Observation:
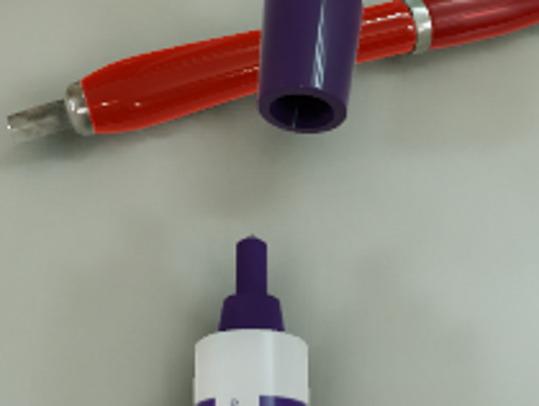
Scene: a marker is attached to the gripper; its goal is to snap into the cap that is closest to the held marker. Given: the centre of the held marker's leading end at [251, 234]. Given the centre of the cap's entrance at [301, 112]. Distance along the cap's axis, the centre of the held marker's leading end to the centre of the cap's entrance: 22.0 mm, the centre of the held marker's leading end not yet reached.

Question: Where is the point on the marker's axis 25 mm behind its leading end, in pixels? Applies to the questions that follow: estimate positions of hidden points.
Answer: [251, 384]

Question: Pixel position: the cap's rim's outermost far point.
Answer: [299, 128]

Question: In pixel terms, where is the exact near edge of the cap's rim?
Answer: [304, 94]

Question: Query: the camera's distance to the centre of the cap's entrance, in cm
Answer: 12.3 cm

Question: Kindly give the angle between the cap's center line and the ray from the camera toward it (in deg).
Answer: 58.8°

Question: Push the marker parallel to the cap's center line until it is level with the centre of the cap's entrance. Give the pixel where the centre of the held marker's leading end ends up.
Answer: [267, 118]

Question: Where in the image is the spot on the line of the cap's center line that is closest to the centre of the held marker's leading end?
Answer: [288, 231]

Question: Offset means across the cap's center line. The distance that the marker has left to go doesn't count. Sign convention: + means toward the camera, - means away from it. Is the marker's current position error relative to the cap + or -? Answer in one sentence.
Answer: The error is -.

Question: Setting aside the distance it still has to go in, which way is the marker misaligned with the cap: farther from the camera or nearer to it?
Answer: Farther

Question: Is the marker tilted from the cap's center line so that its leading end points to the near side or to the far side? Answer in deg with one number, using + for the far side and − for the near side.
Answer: 6.0

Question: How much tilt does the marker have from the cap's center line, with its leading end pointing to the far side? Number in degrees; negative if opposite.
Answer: 6.0

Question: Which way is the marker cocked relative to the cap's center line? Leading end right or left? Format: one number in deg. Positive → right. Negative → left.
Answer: -6.7

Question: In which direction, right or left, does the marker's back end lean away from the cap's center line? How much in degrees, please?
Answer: Right, 6.7°

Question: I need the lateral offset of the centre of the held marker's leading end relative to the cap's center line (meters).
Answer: 0.0067 m
